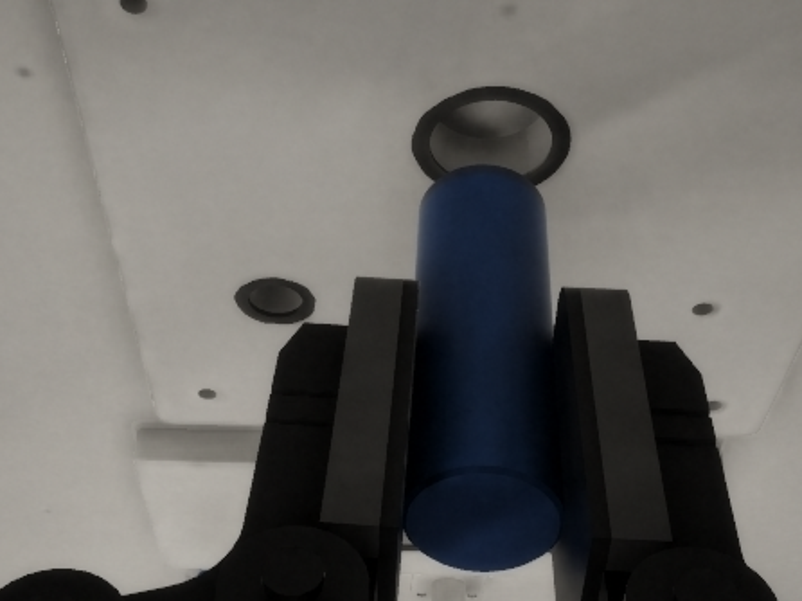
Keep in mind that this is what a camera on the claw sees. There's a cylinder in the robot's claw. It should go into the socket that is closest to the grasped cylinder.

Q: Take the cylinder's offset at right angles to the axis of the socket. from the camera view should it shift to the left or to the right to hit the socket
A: to the right

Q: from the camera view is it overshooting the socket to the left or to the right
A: to the left

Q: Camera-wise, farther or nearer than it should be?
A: Nearer

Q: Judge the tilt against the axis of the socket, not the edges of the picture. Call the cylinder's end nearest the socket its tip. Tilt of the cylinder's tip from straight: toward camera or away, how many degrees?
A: Away, 13.2°

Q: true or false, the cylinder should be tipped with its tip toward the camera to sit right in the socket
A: true

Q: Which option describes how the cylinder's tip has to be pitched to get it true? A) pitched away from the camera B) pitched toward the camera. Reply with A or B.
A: B
